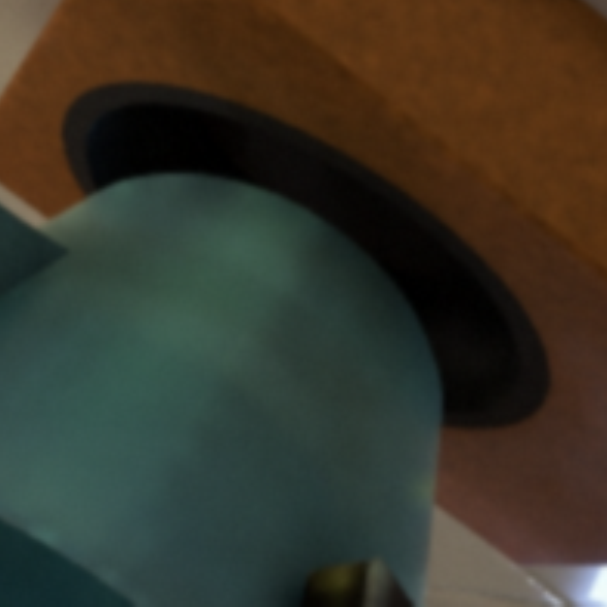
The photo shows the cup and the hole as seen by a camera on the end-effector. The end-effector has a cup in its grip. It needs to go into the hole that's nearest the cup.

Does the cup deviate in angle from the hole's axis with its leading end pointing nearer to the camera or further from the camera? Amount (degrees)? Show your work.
If it were straight, the cup would be seen about 71° from end-on
It's seen about 48° from end-on
Its back end leans 71 - 48 = 23° nearer to the camera, so its leading end points further from the camera
Answer: 23° further
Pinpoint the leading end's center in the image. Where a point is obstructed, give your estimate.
(240, 344)
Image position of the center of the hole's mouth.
(292, 269)
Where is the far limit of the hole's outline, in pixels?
(249, 337)
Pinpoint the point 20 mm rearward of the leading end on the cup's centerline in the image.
(179, 439)
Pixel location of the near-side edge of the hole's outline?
(351, 175)
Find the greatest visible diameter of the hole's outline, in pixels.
497
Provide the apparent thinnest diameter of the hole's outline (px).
191
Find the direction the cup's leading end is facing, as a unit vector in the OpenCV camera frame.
[0.41, -0.53, 0.74]
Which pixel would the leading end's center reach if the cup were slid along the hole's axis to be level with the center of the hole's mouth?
(288, 267)
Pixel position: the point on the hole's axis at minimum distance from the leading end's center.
(244, 346)
